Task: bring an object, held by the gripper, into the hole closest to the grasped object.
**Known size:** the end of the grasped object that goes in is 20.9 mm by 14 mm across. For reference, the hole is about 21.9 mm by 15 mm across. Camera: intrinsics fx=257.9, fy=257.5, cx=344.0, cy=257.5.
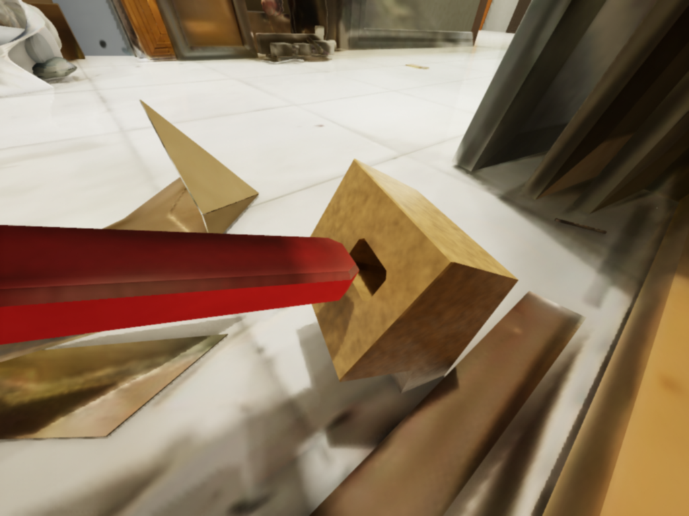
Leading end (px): (345, 267)
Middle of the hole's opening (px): (363, 268)
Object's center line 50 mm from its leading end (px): (183, 273)
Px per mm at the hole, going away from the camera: 1.8
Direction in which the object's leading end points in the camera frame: [0.82, -0.01, 0.58]
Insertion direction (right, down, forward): [0.79, 0.16, 0.60]
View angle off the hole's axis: 49°
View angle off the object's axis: 55°
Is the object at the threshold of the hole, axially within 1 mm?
No
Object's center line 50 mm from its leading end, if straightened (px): (187, 240)
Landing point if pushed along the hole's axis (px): (357, 269)
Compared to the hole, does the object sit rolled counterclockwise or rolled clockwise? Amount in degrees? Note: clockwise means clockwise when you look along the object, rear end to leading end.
Clockwise, 1°
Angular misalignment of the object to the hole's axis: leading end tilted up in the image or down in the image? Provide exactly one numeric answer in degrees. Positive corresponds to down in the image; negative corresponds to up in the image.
-10
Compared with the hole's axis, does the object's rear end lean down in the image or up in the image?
Down
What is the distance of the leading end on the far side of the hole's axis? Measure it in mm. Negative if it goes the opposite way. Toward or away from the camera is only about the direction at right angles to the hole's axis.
3.0
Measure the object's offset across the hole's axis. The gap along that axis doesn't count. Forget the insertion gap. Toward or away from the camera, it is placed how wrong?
Too far away from the camera
